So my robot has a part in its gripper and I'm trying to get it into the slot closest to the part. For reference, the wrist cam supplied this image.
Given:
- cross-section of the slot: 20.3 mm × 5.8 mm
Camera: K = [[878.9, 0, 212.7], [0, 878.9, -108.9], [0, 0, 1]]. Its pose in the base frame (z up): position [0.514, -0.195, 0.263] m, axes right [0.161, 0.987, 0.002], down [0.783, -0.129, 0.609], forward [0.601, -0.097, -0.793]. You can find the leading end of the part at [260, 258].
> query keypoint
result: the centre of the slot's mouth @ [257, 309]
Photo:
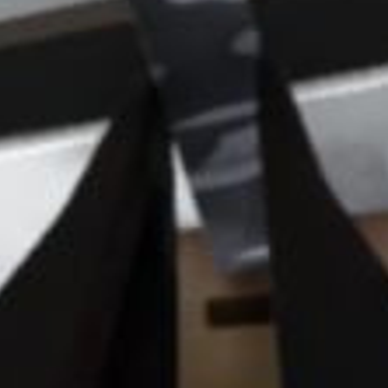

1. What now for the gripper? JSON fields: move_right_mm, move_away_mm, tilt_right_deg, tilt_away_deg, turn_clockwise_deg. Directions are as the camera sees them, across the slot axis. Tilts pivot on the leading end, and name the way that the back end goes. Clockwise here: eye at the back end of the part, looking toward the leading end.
{"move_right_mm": -3.1, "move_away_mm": -9.5, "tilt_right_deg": 1, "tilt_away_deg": 0, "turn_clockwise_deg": 11}

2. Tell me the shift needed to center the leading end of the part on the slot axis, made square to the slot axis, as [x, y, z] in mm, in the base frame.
[0.0, -1.1, 10.0]

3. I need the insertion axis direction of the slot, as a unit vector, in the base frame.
[1.00, 0.00, 0.00]

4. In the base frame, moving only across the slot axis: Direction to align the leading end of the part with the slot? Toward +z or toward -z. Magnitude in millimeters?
+z, 10.0 mm

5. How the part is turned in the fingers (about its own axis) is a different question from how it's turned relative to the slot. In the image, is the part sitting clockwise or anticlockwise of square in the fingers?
anticlockwise

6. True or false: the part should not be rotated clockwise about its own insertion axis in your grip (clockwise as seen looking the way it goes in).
False
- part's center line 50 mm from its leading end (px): [216, 98]
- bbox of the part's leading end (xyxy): [214, 237, 305, 278]
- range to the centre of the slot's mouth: 18.6 cm
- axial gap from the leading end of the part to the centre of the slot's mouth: 0.8 mm
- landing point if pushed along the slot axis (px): [260, 260]
